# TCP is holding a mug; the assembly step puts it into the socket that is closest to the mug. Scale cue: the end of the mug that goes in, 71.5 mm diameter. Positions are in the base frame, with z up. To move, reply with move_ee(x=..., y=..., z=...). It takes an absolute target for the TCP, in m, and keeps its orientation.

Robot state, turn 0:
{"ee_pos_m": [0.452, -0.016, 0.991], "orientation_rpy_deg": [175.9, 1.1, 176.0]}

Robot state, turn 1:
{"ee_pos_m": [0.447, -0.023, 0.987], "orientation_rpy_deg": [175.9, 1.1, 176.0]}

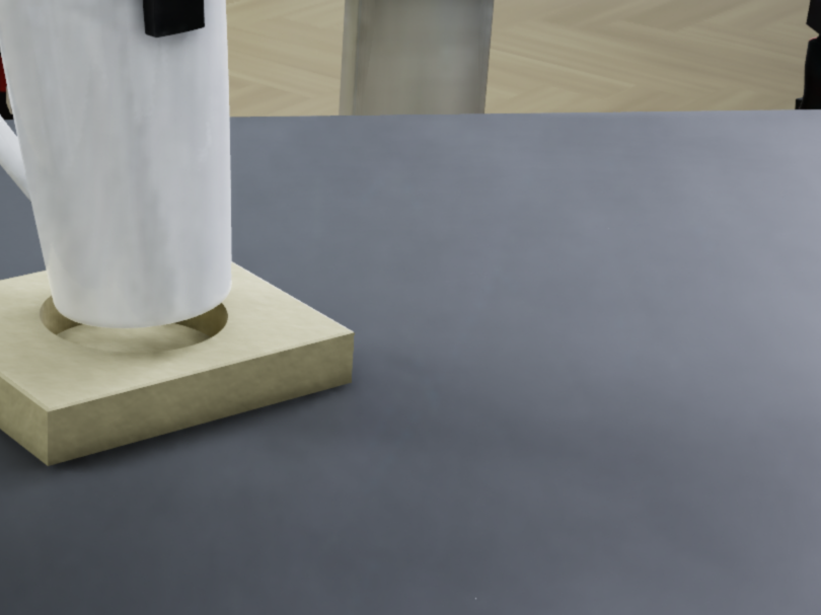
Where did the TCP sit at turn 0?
[0.452, -0.016, 0.991]

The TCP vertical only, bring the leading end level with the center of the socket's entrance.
move_ee(x=0.447, y=-0.023, z=0.977)
